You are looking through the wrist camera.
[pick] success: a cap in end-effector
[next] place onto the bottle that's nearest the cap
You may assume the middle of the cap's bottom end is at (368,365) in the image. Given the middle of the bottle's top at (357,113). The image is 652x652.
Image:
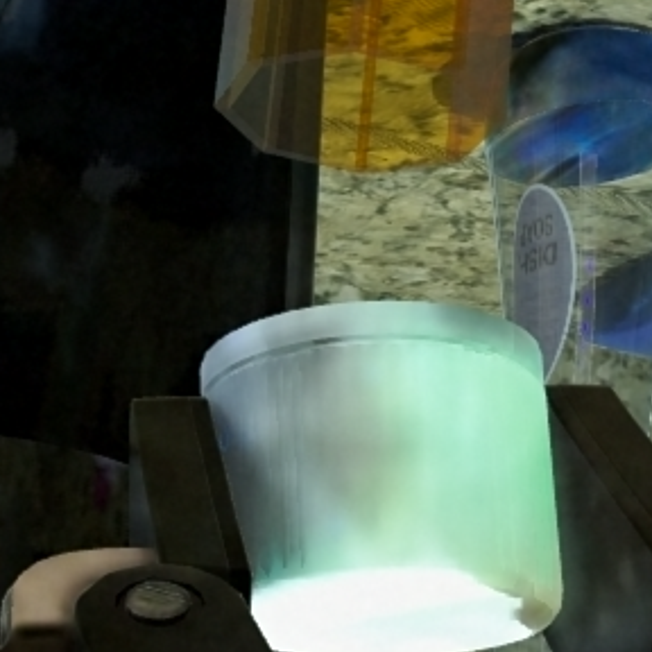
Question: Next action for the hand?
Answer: Tilt the cap's rear end 7 deg left and 4 deg away from the camera, pivoting on its leading end. Shift the cap 3.2 mm left and 9.5 mm towards the camera. Then guide it straight on.
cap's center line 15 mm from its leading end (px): (374,519)
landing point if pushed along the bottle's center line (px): (386,159)
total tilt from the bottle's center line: 8 deg
